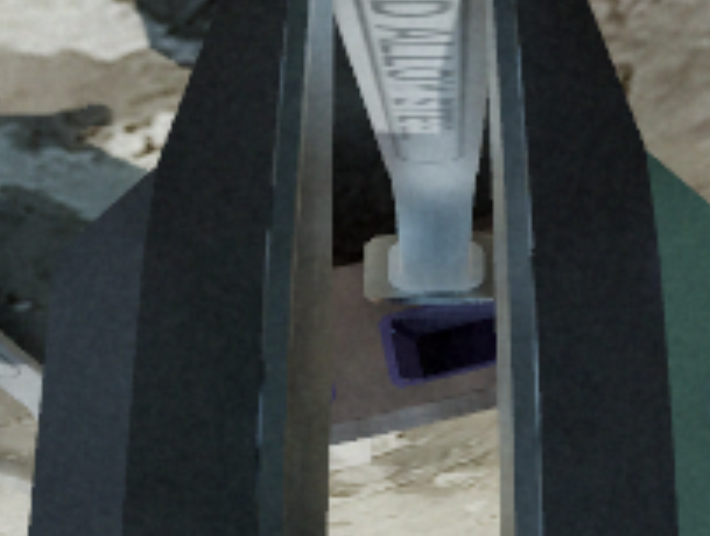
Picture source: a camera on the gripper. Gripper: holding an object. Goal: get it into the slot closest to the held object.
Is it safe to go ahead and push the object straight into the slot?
Not yet. Tilt the object's rear end 9° left and 6° up in the image, pivoting on its leading end. Twist it 13° counterclockwise, as seen from its rear end. Shift the object 1 mm right and 9 mm down in the image. Then guide it straight in.
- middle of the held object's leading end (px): (437, 275)
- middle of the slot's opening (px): (460, 334)
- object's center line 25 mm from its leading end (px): (436, 263)
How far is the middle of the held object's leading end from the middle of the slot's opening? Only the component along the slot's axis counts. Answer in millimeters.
Hard to tell from nearly end-on: roughly 11 to 37 mm. A look from the side would help.
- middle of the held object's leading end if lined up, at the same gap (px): (444, 320)
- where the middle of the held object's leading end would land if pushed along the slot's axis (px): (454, 293)
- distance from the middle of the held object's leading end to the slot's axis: 9 mm
